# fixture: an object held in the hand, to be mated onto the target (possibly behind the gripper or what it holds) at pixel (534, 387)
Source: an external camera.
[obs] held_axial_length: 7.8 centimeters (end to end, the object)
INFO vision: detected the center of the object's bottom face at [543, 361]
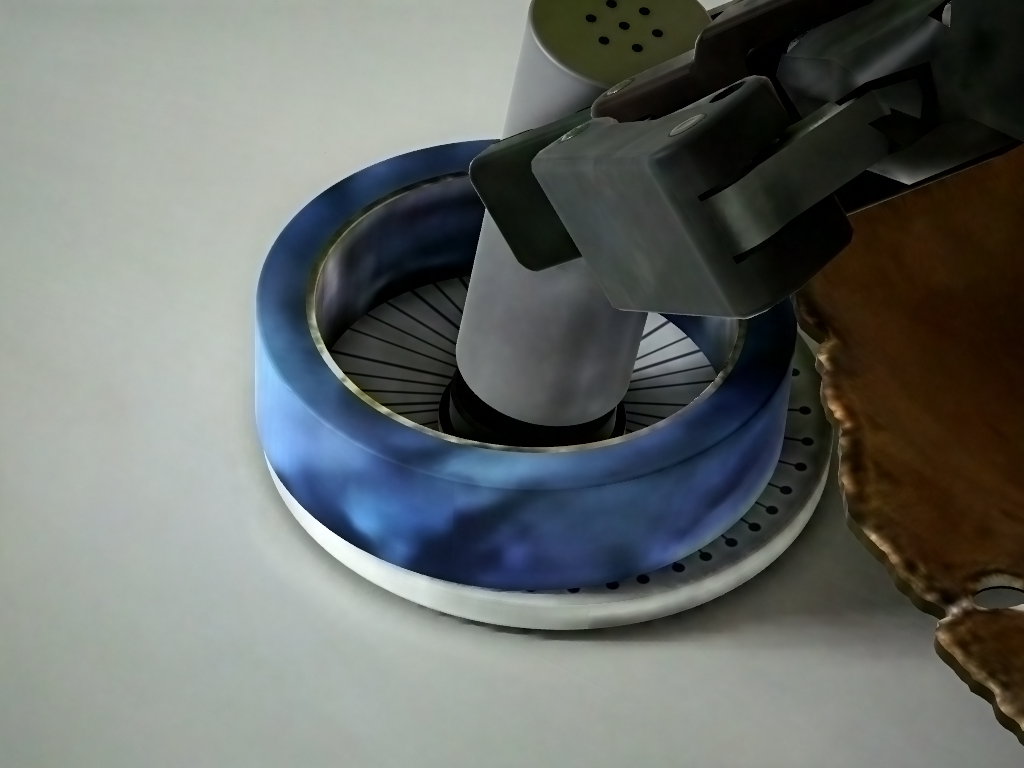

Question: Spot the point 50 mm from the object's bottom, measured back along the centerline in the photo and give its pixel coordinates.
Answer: [593, 153]
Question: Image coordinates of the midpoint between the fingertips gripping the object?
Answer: [567, 162]
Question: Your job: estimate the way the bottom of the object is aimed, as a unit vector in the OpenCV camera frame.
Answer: [-0.16, 0.69, 0.71]
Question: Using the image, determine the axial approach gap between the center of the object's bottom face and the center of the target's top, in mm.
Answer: 3.2 mm
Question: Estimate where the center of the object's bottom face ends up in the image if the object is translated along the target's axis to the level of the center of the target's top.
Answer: [542, 374]
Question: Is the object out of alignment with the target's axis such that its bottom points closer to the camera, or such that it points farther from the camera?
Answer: farther
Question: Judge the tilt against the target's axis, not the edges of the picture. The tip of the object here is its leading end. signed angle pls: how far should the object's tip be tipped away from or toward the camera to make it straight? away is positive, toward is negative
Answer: -4°
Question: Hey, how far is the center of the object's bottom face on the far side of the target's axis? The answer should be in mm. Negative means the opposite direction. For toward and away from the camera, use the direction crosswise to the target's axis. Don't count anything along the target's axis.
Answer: 3.5
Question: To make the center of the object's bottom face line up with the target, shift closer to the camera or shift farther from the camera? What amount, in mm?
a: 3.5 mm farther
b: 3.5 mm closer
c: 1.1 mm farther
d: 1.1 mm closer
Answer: b
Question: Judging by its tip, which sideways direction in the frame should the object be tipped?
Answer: Right
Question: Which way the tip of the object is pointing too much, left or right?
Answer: It points too much to the left.
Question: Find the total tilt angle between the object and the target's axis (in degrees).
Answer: 8°
